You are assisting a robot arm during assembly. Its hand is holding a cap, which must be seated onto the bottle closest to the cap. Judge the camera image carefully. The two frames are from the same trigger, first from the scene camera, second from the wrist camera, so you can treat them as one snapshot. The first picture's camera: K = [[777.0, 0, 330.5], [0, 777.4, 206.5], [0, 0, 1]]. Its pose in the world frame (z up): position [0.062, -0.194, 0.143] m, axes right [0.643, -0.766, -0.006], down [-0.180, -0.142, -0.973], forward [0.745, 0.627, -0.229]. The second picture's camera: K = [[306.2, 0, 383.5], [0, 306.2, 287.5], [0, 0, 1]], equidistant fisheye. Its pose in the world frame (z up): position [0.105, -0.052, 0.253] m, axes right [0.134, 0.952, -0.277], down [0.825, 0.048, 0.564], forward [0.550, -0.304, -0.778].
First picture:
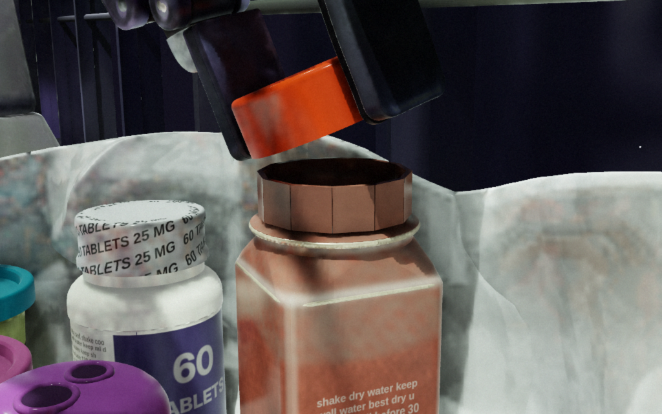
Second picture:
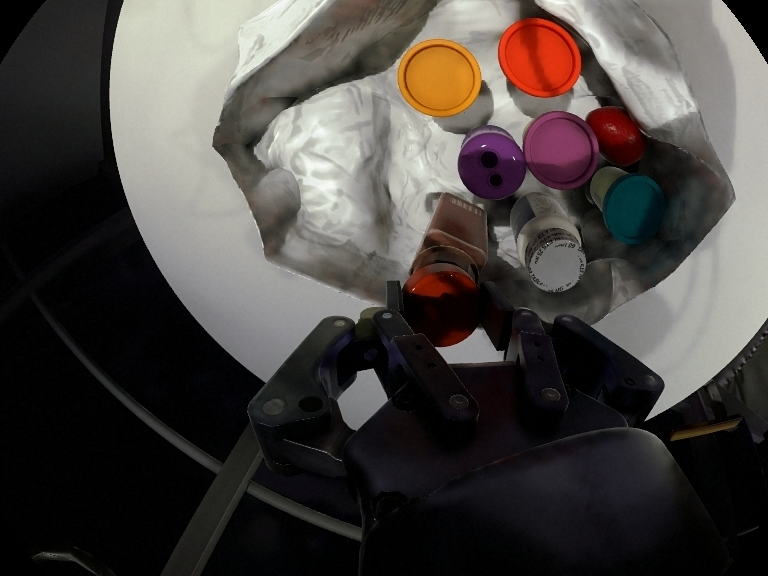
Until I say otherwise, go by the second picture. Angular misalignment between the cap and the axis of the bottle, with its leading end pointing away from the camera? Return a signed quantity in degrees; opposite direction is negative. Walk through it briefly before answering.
Leading end at (439, 301)
10 mm back along its center line: (442, 308)
If it were straight, that would be at (436, 312)
The difference has a component of 4.2 px towards the camera
At about 1.48 px/mm, that's 4.2 / 1.48 = 2.8 mm
Its rear end leans asin(2.8 / 10) = 16° that way, so its leading end points away from the camera
Final answer: +16

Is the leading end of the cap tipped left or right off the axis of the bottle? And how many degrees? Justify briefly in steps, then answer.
Leading end at (439, 301)
10 mm back along its center line: (442, 308)
If it were straight, that would be at (436, 312)
The difference has a component of 4.8 px right
At about 1.9 px/mm, that's 4.8 / 1.9 = 2.5 mm
Its rear end leans asin(2.5 / 10) = 14° that way, so its leading end points left
Final answer: left, 14 degrees

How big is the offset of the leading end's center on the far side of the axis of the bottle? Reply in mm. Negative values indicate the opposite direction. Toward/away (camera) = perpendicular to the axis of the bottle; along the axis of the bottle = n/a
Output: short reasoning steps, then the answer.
The second picture: leading end at (439, 301), bottle at (441, 288)
The first picture: leading end at (335, 123), bottle at (334, 169)
Let g be the gap along the axis, d the offset away from the second picture's camera, and s the offset to the right in the second picture
s ≈ 0.1 mm
In the second picture it looks 7.0 mm out along the axis: 0.58 g + 0.81 d = 7.0
In the first picture it looks 11.2 mm out along the axis: 0.98 g + 0.11 d + 0.14 s = 11.2
Solving: g = 11.4 mm, d = 0.5 mm
Final answer: +0.5
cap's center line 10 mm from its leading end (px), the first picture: (319, 85)
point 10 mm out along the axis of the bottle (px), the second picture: (439, 299)
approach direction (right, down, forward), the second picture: [0.28, -0.56, 0.78]
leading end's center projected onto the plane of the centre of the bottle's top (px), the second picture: (441, 289)
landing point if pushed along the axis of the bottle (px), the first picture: (335, 169)

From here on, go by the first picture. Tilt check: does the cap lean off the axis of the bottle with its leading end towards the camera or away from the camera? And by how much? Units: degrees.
towards, 1 degree
